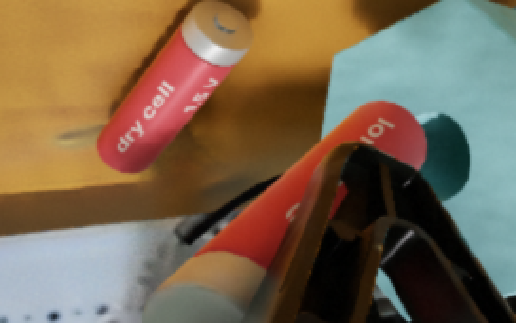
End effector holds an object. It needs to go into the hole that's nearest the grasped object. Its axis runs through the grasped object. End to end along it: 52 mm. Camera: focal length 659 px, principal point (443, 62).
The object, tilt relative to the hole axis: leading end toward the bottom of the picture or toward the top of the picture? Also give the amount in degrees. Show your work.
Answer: Leading end at (387, 139)
30 mm back along its center line: (302, 235)
If it were straight, that would be at (250, 148)
The difference has a component of 91.5 px toward the bottom of the picture
At about 8.15 px/mm, that's 91.5 / 8.15 = 11.2 mm
Its tail end leans asin(11.2 / 30) = 22° that way, so its leading end points toward the top of the picture
Answer: up, 22 degrees
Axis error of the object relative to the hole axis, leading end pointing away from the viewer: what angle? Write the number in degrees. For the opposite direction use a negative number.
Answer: 11
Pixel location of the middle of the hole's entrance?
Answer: (431, 157)
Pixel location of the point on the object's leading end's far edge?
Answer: (349, 145)
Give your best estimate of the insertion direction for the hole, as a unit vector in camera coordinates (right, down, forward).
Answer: [0.50, 0.06, 0.86]
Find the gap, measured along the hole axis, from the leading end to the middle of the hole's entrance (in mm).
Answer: 12.0 mm
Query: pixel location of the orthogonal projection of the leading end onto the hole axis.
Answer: (393, 161)
